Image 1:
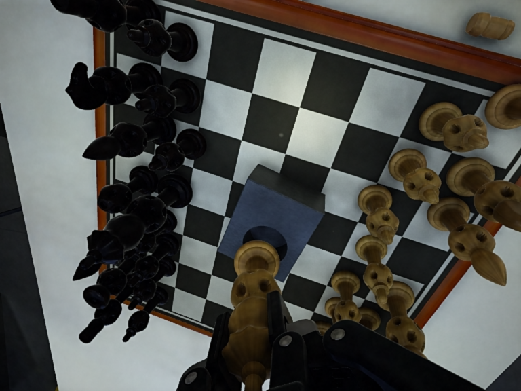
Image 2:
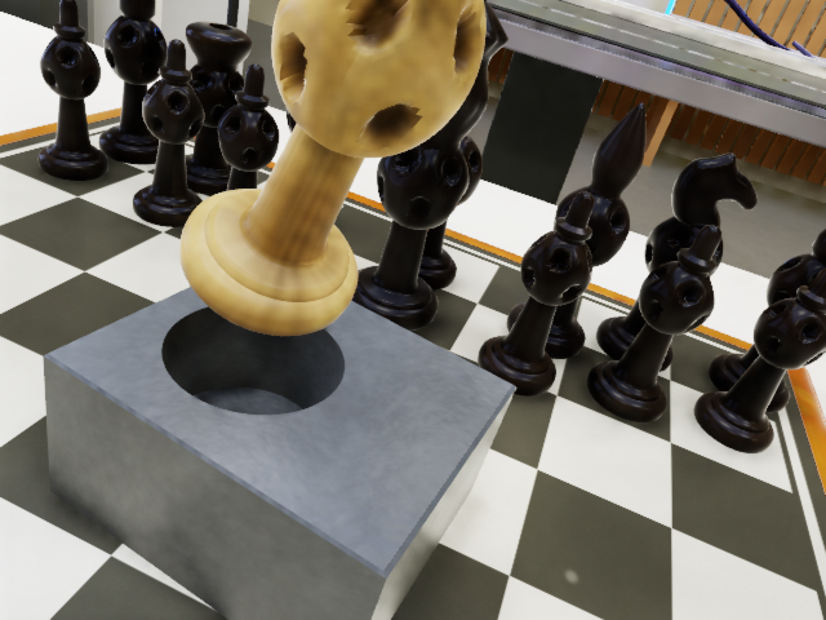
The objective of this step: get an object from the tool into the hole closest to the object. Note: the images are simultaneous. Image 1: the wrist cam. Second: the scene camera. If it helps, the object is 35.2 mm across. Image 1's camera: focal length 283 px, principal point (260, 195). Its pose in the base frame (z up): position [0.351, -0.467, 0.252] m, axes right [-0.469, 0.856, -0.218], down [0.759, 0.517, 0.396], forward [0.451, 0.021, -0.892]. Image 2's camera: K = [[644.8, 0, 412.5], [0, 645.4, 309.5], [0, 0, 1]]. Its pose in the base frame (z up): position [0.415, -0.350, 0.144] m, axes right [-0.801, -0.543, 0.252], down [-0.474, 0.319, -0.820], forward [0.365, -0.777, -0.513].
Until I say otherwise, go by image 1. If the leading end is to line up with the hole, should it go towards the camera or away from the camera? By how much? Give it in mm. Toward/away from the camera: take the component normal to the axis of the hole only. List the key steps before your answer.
Image 1: leading end at (257, 260), hole at (264, 245)
Image 2: leading end at (268, 268), hole at (257, 353)
Let g be the gap along the axis, d the offset away from image 1's camera, and s the offset to the right in image 1
s ≈ -1.5 mm
In image 1 it looks 12.8 mm out along the axis: 0.58 g + 0.81 d = 12.8
In image 2 it looks -0.5 mm across the axis (right is positive): -0.88 d - 0.47 s = -0.5
Solving: g = 20.2 mm, d = 1.4 mm
So: 1.4 mm towards
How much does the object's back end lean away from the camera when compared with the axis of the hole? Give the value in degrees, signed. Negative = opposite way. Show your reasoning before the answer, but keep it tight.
Leading end at (257, 260)
50 mm back along its center line: (256, 295)
If it were straight, that would be at (238, 309)
The difference has a component of 16.7 px towards the camera
At about 1.19 px/mm, that's 16.7 / 1.19 = 14.0 mm
Its back end leans asin(14.0 / 50) = 16° that way, so its leading end points away from the camera
So: -16
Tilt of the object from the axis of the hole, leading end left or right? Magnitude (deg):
8° left
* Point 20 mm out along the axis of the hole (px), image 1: (259, 260)
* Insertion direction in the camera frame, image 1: [0.22, -0.40, 0.89]
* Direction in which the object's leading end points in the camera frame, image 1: [0.00, -0.19, 0.98]
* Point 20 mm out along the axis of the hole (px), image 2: (269, 274)
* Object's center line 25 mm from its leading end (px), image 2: (309, 176)
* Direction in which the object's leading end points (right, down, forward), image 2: [-0.44, 0.61, 0.66]
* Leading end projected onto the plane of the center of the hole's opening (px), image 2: (255, 347)
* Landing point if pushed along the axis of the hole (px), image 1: (262, 246)
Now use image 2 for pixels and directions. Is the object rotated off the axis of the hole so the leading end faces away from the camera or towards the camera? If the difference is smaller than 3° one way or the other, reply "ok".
Away
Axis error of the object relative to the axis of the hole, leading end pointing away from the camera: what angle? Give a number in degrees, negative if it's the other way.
15
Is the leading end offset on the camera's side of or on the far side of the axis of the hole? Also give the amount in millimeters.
2.0 mm to the far side
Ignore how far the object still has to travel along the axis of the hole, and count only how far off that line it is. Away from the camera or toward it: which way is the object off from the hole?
away
